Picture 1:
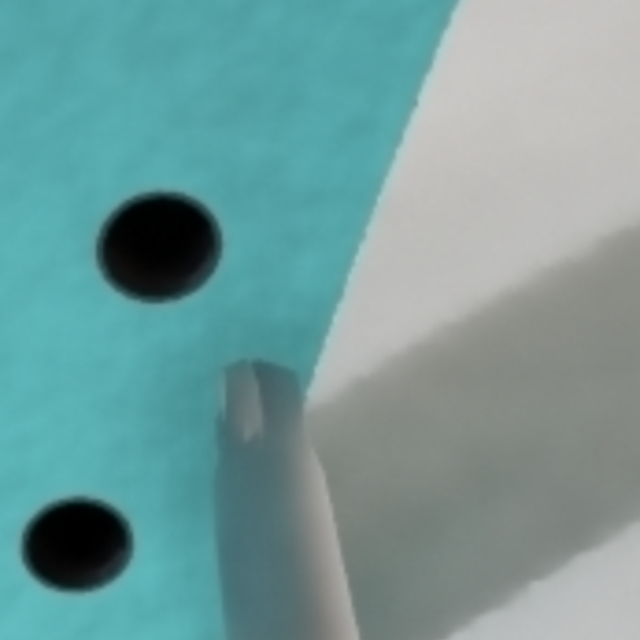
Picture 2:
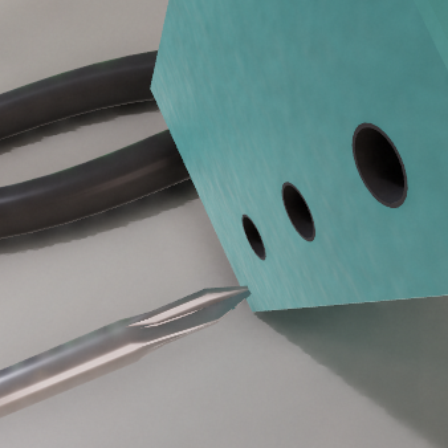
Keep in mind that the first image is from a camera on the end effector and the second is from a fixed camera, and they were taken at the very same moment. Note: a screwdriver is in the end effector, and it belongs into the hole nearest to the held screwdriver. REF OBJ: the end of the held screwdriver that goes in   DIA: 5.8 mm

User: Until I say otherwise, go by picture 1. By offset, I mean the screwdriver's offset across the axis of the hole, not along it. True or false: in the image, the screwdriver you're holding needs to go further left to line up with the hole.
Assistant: True
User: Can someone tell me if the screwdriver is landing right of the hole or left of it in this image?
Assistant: It's landing right of it.
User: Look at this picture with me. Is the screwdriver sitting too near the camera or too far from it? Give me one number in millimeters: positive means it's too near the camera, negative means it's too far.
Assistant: -5.5 mm
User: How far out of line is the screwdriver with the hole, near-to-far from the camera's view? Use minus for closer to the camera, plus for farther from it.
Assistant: +5.5 mm
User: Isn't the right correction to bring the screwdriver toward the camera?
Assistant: Yes
